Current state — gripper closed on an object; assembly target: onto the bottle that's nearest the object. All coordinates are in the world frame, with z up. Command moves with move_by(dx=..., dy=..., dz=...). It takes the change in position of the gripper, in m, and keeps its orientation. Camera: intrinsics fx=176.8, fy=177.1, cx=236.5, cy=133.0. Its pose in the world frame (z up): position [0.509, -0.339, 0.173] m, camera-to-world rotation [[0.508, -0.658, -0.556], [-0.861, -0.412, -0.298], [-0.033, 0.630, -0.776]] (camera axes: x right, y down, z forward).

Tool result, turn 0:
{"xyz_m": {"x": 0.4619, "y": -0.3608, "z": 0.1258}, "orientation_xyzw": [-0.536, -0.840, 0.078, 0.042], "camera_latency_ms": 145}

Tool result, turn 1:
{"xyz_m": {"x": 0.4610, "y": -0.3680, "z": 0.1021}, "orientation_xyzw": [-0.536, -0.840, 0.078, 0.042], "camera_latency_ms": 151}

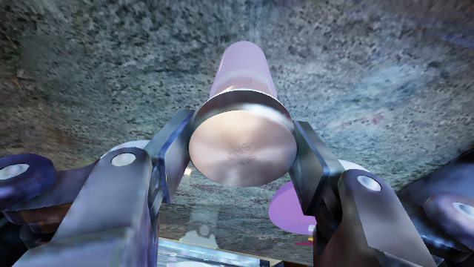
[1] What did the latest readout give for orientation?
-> [-0.536, -0.840, 0.078, 0.042]

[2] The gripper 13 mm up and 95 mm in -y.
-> move_by(dx=0.0000, dy=-0.0950, dz=0.0130)

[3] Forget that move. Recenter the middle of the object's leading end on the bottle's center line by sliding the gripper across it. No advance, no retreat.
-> move_by(dx=-0.0039, dy=-0.0024, dz=0.0000)
